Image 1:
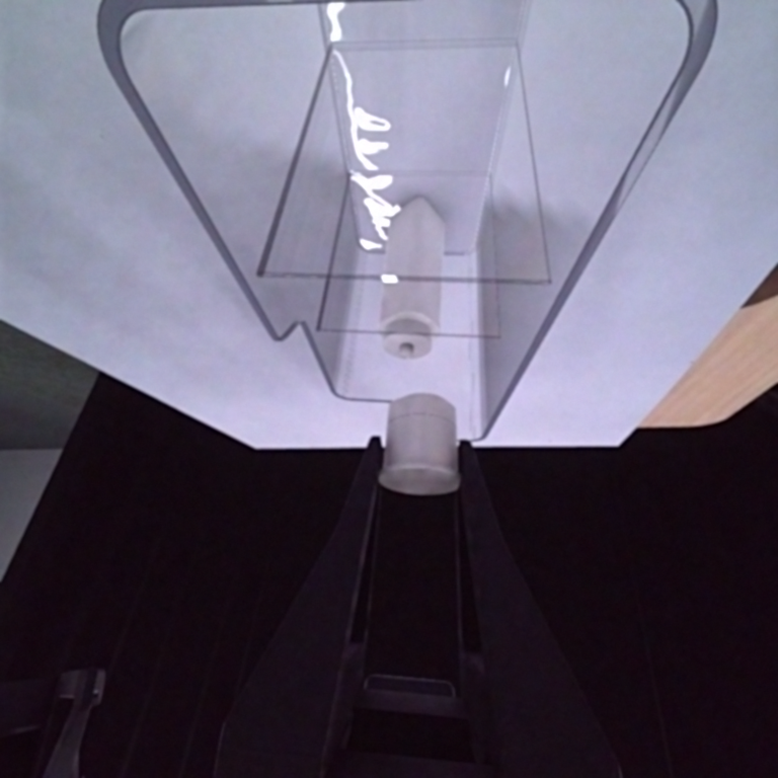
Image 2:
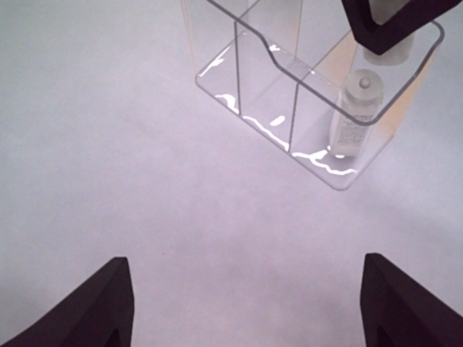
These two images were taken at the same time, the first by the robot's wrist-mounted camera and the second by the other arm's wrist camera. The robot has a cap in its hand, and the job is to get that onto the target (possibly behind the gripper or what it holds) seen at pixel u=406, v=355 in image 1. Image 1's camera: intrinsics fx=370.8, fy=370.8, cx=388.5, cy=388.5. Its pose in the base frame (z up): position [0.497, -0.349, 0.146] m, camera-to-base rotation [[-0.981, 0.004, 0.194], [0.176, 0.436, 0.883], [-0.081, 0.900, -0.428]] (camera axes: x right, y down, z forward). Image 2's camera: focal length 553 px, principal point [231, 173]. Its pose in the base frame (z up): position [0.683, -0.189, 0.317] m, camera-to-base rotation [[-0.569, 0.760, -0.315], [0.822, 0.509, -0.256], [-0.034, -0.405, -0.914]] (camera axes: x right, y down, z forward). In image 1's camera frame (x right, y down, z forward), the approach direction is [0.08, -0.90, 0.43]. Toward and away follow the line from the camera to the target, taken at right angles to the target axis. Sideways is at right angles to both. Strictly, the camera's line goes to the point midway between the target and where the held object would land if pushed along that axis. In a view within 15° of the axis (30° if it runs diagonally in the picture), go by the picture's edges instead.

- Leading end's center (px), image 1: [421, 410]
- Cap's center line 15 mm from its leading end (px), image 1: [420, 449]
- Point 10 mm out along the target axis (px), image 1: [404, 378]
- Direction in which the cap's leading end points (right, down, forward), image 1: [0.07, -0.85, 0.53]
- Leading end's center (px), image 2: [385, 47]
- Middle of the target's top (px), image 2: [365, 80]
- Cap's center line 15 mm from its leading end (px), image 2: [390, 25]
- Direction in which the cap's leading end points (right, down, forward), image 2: [0.11, 0.48, 0.87]
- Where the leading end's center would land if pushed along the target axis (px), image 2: [376, 73]
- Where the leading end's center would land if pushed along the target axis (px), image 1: [424, 358]
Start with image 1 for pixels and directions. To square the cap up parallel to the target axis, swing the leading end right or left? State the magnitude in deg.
0.7° right
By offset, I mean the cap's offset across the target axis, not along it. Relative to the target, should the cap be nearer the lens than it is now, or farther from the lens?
Nearer
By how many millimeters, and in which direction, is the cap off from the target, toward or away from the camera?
2 mm away from the camera
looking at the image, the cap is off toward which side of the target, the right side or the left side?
the right side
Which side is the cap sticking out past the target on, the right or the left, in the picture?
right
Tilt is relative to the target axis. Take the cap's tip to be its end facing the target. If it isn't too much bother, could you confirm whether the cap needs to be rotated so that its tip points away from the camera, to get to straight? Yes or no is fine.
No
